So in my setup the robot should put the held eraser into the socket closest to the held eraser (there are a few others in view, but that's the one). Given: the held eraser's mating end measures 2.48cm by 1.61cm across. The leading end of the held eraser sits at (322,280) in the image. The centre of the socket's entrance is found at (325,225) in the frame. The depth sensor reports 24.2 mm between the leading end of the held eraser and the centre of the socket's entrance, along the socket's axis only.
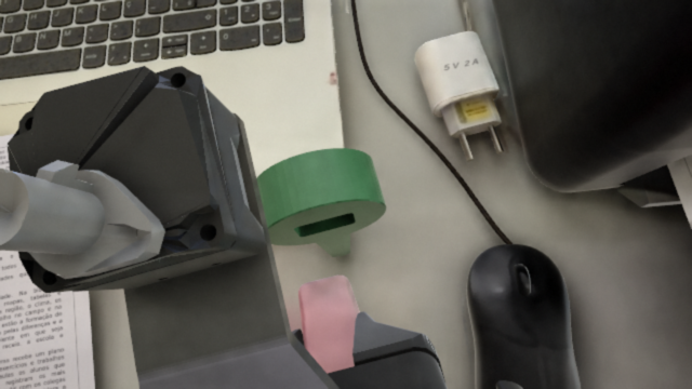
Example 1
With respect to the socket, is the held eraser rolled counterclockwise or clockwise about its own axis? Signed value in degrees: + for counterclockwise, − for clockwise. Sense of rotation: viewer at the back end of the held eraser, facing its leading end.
-2

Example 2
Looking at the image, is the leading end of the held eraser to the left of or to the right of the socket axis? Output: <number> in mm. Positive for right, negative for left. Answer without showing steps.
-6.9

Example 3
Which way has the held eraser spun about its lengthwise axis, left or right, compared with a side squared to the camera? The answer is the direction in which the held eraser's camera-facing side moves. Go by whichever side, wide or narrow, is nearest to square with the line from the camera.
Left

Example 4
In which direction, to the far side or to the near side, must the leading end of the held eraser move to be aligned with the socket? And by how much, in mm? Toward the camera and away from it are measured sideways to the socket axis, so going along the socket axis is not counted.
0.6 mm to the far side

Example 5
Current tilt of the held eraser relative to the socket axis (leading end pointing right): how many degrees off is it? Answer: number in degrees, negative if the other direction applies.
0

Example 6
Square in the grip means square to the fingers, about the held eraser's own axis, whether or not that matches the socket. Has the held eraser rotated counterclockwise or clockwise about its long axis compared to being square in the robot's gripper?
Clockwise

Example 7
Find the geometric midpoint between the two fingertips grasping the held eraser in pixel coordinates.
(333,334)

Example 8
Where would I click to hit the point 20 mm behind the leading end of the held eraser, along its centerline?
(333,326)

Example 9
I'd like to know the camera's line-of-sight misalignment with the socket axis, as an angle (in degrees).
74

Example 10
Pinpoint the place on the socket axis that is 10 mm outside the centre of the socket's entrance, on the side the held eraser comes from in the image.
(330,246)

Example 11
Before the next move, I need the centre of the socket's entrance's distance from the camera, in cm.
20.1 cm

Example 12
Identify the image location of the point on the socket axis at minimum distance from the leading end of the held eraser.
(338,276)

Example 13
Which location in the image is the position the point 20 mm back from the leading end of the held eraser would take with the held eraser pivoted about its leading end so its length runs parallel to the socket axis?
(333,326)

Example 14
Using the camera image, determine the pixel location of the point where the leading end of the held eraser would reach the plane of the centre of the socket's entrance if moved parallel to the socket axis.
(310,228)
